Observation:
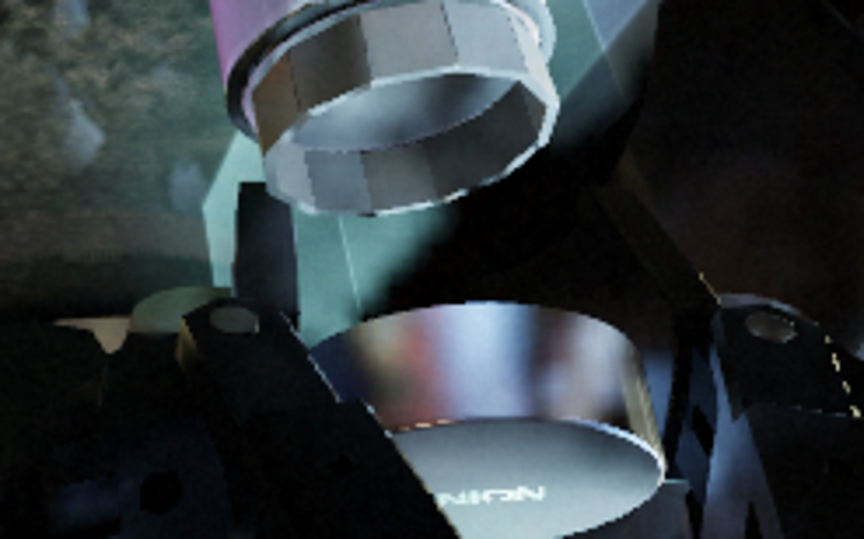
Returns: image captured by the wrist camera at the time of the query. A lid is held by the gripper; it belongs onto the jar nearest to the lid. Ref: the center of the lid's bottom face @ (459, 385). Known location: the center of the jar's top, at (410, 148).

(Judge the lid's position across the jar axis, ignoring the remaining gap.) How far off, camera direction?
14 mm too far from the camera.

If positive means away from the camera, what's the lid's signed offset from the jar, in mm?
+14 mm

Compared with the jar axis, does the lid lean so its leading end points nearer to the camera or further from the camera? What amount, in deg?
further, 8°

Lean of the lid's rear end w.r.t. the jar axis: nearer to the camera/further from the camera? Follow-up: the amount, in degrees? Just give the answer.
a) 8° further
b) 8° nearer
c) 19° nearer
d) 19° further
b

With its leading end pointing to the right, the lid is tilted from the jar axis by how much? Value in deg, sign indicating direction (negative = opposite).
7

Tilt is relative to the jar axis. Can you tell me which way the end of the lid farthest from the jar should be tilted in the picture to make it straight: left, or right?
Right

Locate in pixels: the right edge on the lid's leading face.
(642, 364)

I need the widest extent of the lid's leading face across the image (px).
361 px

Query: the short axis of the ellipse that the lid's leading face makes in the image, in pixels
148 px

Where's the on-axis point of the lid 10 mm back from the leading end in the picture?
(469, 470)

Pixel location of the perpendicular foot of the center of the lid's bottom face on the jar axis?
(463, 348)

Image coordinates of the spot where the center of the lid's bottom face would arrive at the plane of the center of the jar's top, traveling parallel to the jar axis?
(410, 197)
